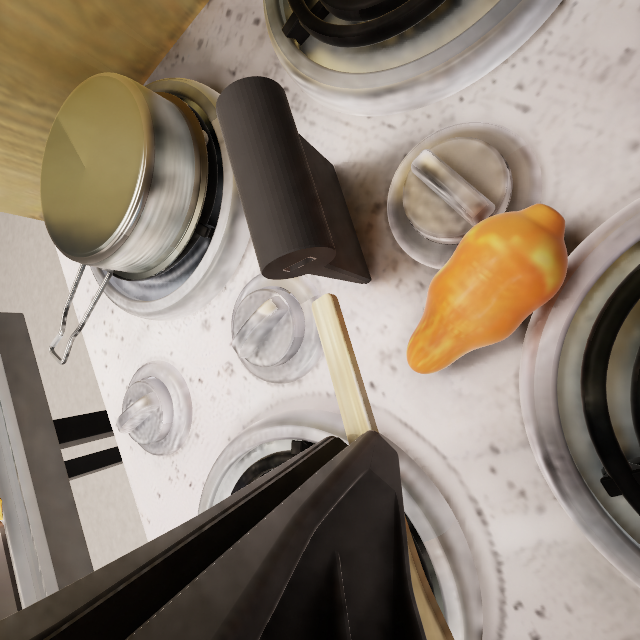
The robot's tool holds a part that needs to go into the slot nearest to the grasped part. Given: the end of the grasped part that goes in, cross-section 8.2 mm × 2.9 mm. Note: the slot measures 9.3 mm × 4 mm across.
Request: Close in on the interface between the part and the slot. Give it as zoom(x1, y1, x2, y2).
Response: zoom(210, 210, 390, 390)
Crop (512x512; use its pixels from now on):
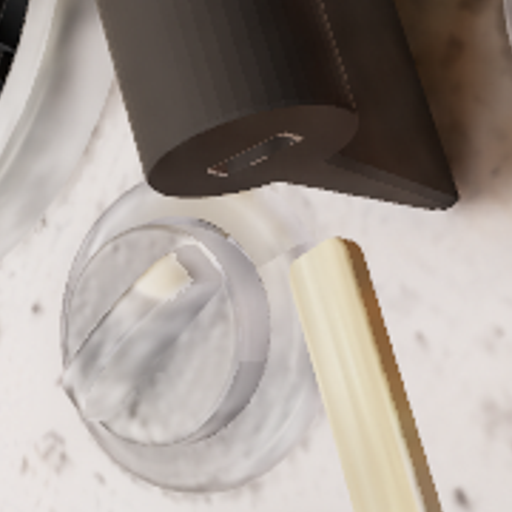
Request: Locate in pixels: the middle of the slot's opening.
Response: (254, 155)
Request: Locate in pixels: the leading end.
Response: (319, 252)
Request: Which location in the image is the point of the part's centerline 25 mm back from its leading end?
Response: (388, 486)
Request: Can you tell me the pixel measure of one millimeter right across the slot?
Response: 9.6
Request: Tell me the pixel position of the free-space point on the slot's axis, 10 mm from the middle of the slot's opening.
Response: (281, 244)
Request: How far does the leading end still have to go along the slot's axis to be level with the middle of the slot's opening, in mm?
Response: 11.9 mm
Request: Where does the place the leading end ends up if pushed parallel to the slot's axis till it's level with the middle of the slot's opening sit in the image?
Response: (287, 144)
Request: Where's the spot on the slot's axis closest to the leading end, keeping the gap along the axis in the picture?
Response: (286, 262)
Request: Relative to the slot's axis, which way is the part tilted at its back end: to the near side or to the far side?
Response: Near side
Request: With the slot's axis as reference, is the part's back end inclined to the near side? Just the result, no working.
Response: Yes
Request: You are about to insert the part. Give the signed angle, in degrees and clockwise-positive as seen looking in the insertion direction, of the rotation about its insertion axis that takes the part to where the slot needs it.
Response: +10°
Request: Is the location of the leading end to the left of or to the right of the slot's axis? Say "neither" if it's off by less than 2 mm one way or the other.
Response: Right
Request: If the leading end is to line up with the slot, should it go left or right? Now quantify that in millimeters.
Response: Left, 3.6 mm
